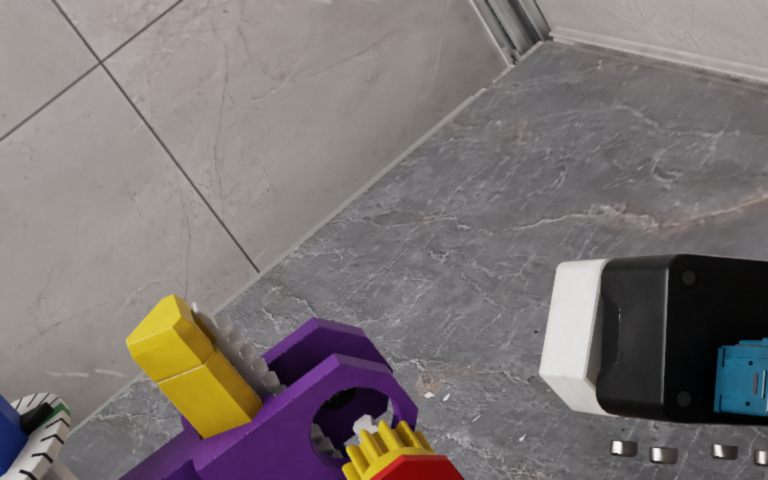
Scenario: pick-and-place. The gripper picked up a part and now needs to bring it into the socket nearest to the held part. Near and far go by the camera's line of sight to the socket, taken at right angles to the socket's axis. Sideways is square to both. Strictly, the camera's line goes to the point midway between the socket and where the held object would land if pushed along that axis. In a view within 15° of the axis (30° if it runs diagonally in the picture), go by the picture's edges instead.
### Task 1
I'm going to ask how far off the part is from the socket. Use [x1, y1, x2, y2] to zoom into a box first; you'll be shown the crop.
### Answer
[270, 330, 420, 480]
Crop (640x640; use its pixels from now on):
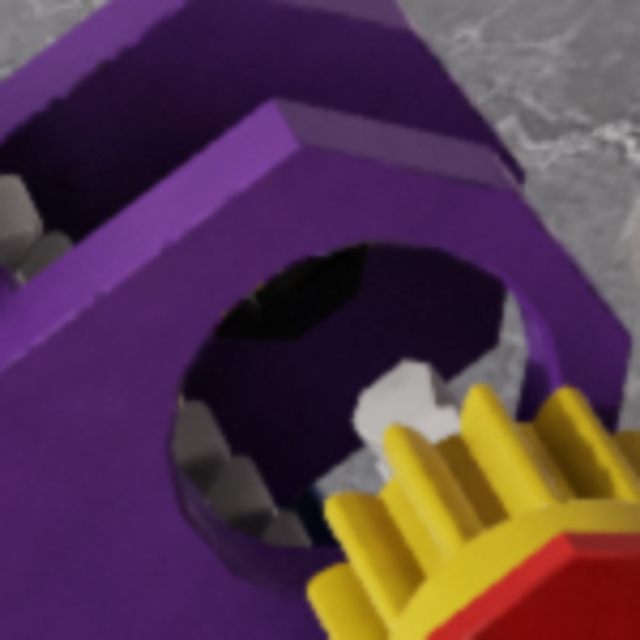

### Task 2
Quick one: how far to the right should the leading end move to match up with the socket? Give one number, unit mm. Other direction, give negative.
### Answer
-3

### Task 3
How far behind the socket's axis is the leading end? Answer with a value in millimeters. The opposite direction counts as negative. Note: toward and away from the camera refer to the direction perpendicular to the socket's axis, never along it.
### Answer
+3

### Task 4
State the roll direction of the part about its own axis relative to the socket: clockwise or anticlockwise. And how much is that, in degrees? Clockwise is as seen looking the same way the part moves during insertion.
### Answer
anticlockwise, 1°

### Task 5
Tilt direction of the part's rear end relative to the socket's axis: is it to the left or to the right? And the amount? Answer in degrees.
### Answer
right, 1°

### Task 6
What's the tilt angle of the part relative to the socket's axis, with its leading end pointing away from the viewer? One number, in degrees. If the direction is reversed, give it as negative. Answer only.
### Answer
-1

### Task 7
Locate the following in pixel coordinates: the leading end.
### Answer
(398,395)

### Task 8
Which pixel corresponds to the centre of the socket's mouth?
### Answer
(272,251)

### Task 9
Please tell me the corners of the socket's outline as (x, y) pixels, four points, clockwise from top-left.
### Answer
(206,246), (286,188), (338,256), (258,313)

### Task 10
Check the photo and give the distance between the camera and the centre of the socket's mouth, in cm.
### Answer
45.2 cm

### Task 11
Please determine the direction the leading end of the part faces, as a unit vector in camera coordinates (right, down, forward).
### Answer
[-0.30, -0.36, 0.88]

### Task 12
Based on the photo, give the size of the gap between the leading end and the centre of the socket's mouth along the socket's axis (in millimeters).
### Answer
22 mm

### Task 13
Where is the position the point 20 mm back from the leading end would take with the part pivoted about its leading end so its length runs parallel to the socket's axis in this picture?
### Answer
(472,529)

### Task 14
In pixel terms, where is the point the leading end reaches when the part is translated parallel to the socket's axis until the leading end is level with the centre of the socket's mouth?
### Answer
(321,257)

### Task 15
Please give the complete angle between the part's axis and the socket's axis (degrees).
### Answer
2°

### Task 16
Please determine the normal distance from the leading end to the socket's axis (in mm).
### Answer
4 mm
